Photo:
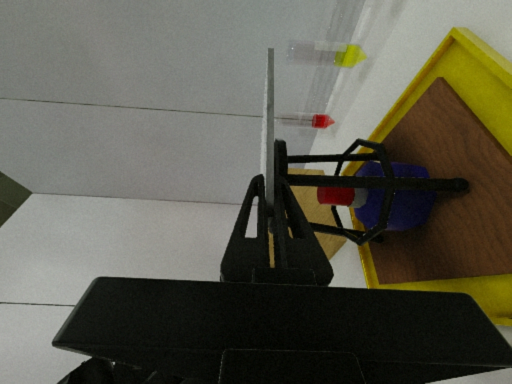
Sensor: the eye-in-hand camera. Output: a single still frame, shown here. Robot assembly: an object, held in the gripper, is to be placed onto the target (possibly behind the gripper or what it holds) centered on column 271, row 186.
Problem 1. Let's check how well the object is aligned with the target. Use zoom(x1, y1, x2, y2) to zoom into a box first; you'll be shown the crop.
zoom(130, 0, 440, 310)
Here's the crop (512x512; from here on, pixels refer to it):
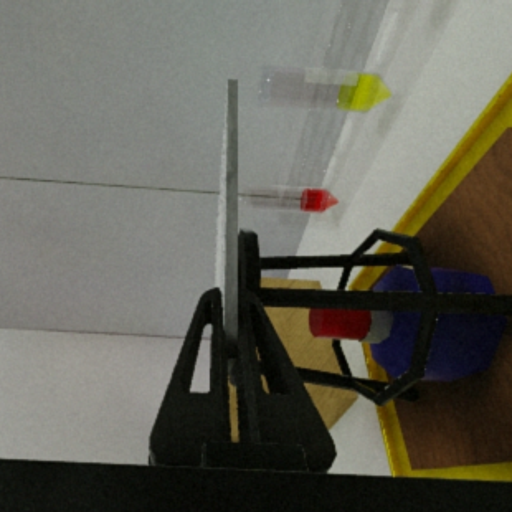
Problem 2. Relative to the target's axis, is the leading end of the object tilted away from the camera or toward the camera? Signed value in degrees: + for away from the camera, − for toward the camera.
0
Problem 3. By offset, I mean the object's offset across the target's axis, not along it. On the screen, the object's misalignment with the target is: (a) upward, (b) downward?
(a) upward
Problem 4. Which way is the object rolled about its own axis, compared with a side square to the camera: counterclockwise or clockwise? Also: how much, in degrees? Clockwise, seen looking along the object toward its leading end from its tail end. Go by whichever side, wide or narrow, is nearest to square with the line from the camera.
counterclockwise, 27°
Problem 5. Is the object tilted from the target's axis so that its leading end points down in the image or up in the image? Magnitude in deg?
up, 1°
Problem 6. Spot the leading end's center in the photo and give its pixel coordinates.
(225, 269)
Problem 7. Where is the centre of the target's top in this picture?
(234, 308)
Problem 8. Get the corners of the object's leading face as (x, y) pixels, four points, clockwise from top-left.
(237, 79), (237, 358), (218, 387), (221, 236)
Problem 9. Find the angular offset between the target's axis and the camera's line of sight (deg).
84°
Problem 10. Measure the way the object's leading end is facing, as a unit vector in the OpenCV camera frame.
[1.00, 0.03, 0.01]
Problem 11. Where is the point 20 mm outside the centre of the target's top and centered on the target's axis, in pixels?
(201, 306)
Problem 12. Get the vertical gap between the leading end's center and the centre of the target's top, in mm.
7 mm
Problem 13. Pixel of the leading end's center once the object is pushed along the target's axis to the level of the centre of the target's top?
(237, 270)
